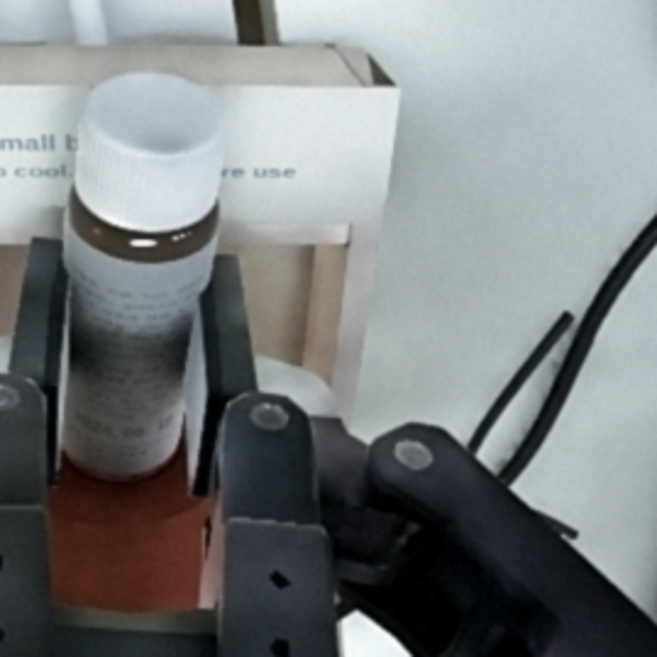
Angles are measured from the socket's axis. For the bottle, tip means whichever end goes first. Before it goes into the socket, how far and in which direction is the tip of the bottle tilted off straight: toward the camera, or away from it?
11° away from the camera
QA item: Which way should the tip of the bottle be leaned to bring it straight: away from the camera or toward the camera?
The tip should be leaned 11° toward the camera.
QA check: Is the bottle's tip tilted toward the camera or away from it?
The tip is tilted 11° away from the camera.
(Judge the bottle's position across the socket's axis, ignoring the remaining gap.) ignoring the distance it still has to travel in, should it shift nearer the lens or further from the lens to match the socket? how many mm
further from the lens, 2.3 mm
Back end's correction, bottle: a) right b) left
b
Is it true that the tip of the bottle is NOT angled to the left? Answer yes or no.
no
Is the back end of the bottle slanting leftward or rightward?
It slants rightward.
